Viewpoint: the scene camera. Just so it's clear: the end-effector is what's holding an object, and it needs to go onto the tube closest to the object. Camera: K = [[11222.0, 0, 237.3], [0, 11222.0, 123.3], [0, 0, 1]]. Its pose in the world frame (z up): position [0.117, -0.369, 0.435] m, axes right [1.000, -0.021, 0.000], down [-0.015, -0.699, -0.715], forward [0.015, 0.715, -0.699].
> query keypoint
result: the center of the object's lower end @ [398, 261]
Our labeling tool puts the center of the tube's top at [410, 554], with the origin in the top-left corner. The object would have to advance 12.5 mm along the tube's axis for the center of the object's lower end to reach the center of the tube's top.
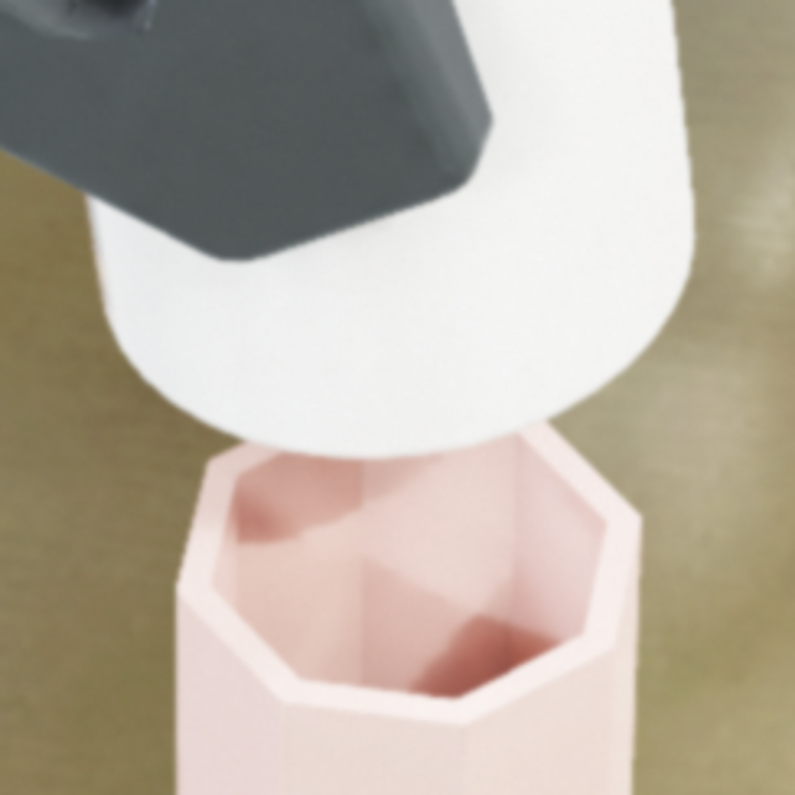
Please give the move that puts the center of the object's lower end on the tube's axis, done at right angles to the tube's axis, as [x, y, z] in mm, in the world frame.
[0.5, -5.7, 0.0]
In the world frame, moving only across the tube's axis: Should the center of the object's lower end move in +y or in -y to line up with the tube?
-y
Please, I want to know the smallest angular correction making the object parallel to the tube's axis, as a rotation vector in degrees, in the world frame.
[3, 6, 0]
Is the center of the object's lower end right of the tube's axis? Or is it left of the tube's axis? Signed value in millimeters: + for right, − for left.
-0.7
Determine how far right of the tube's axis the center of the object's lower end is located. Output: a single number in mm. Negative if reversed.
-0.7
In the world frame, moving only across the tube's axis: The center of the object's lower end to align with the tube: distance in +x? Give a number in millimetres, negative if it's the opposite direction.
0.5
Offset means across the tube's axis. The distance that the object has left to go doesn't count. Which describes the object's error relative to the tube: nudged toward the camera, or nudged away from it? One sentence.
It's nudged away from the camera.
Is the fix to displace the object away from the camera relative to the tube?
No
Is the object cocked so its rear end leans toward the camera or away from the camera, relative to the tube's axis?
Away
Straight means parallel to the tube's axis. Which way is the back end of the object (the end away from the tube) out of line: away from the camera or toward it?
Away from the camera
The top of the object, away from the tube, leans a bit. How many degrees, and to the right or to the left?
6° to the left
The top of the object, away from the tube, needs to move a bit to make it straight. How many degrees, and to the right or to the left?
6° to the right
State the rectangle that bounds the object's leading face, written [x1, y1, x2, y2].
[102, 65, 695, 465]
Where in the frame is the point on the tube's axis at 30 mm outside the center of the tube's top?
[417, 63]
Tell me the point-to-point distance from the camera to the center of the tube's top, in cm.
49.3 cm
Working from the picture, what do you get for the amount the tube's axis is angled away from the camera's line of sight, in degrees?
43 degrees
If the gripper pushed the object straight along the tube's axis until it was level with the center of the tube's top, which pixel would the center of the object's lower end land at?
[395, 461]
